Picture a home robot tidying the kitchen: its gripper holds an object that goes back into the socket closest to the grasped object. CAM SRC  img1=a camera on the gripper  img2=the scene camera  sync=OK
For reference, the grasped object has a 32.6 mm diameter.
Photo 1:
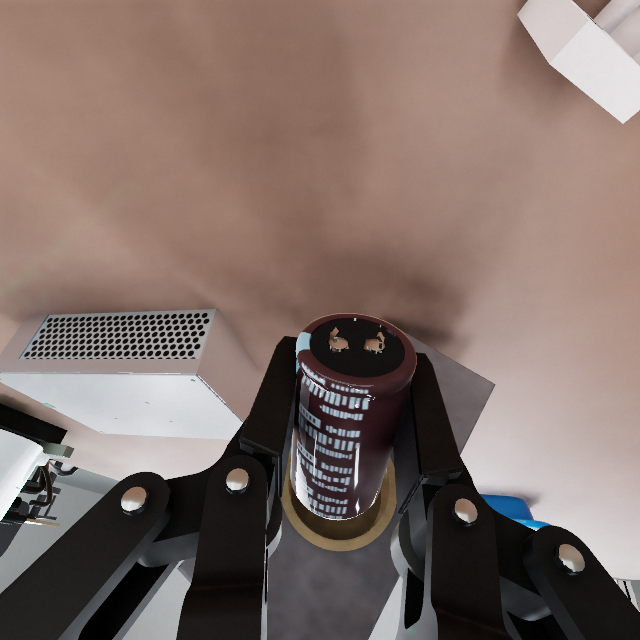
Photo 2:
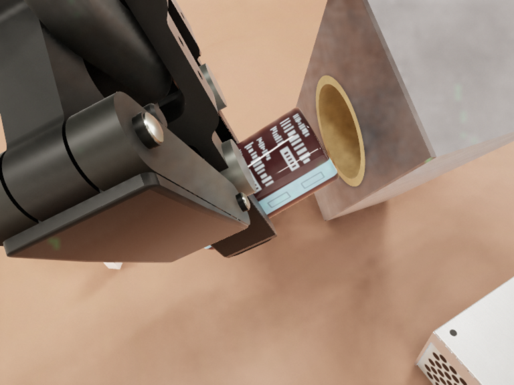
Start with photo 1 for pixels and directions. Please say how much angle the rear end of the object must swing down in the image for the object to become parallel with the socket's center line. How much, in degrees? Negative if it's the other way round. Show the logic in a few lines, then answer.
Leading end at [335, 476]
50 mm back along its center line: [352, 373]
If it were straight, that would be at [345, 431]
The difference has a component of 62.4 px up in the image
At about 3.54 px/mm, that's 62.4 / 3.54 = 17.6 mm
Its rear end leans asin(17.6 / 50) = 21° that way, so its leading end points down in the image
=> 21
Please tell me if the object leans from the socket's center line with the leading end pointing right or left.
left
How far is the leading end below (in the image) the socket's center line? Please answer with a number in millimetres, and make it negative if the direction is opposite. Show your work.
Leading end at [335, 476], socket at [338, 481]
Gap along the axis ≈ 8.4 mm
Pushed straight in, it lands at [334, 481]
Its miss has a component of 0.2 px up in the image
Scale that way ≈ 2.81 px/mm
Offset = 0.2 / 2.81 = 0.1 mm
=> -0.1
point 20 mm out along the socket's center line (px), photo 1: [342, 468]
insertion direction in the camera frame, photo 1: [-0.01, 0.58, 0.82]
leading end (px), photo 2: [319, 141]
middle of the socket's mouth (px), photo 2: [337, 132]
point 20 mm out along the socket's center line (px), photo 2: [290, 147]
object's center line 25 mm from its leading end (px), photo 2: [265, 174]
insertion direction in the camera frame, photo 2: [0.95, -0.31, 0.08]
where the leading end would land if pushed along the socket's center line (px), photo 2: [339, 135]
